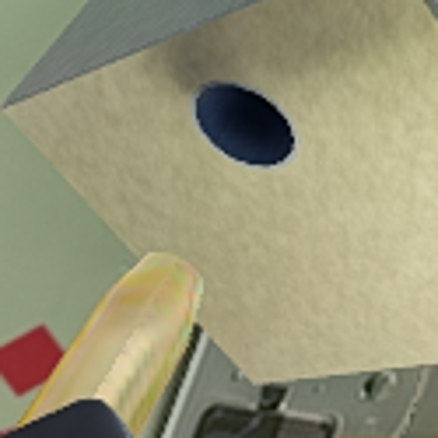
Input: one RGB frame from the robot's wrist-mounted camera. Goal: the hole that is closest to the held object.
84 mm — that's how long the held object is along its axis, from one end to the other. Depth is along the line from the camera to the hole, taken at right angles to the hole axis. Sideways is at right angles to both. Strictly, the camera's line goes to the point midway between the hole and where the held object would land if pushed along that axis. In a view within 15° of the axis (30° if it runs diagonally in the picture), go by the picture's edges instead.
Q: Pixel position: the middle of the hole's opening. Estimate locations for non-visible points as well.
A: [244, 126]
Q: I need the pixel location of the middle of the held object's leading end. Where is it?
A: [178, 266]
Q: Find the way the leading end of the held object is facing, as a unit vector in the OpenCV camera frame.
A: [0.42, -0.74, 0.53]
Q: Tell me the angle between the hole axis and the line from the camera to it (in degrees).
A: 51°
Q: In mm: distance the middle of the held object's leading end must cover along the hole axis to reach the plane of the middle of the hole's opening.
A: 14.6 mm
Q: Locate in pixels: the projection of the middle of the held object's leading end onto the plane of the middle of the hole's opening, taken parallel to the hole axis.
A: [246, 160]
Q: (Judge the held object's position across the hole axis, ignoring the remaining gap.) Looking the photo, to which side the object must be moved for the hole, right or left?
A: Left
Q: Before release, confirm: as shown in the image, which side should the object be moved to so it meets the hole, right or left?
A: Left
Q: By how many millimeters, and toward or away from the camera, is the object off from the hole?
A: 4.3 mm away from the camera.
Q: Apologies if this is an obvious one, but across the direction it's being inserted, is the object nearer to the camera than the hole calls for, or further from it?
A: further
